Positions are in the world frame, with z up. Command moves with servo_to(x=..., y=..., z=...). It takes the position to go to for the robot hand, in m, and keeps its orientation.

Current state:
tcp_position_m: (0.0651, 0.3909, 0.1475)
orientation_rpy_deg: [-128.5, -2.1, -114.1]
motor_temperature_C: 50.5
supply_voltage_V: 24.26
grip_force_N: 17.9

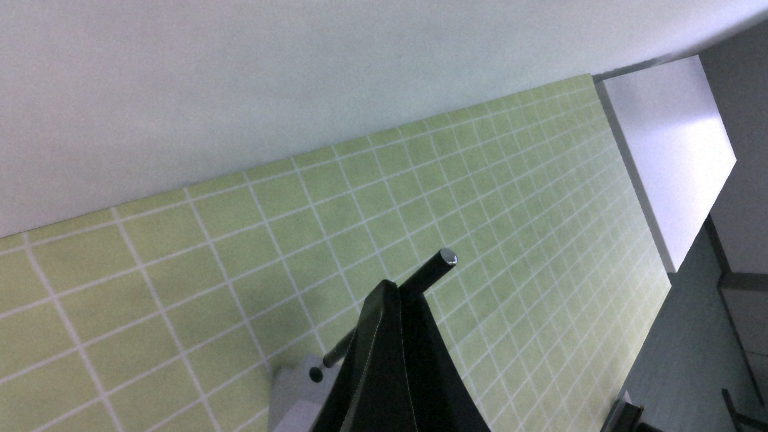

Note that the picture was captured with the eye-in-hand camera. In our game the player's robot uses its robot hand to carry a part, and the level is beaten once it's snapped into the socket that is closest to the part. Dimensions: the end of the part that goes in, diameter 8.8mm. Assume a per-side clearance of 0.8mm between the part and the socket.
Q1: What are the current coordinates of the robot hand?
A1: (0.0651, 0.3909, 0.1475)
